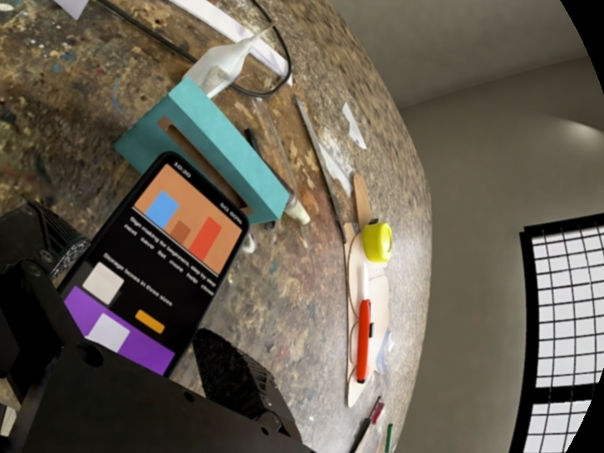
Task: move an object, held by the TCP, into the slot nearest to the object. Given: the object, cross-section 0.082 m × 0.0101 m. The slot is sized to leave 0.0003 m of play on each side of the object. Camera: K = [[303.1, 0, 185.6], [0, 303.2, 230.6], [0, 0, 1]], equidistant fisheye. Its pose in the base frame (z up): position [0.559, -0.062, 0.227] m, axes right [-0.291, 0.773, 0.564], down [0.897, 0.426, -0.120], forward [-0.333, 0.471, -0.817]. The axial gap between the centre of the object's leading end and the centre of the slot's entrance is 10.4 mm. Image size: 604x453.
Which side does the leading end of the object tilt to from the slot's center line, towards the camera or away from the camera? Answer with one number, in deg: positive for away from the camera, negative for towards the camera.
0
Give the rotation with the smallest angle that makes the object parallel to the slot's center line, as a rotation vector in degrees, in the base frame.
[0, 0, 0]
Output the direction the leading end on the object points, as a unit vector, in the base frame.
[-0.97, 0.26, 0.00]
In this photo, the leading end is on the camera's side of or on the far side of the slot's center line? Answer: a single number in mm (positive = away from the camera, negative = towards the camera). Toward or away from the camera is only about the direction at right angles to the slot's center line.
1.6
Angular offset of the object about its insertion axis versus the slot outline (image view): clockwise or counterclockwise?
counterclockwise
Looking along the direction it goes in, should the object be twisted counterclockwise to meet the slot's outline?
No.
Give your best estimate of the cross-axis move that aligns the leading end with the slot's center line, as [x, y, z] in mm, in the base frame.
[-2.0, -7.8, -1.6]
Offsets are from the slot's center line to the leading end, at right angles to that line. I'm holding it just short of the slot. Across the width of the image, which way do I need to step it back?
To the left.
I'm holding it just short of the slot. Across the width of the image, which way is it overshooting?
To the right.
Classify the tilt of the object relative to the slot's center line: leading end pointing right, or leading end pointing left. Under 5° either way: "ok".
ok
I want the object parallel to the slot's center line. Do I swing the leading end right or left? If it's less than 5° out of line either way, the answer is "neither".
neither
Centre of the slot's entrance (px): (208, 168)
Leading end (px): (210, 186)
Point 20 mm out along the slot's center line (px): (195, 188)
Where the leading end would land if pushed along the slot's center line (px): (217, 176)
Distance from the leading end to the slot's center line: 8.2 mm
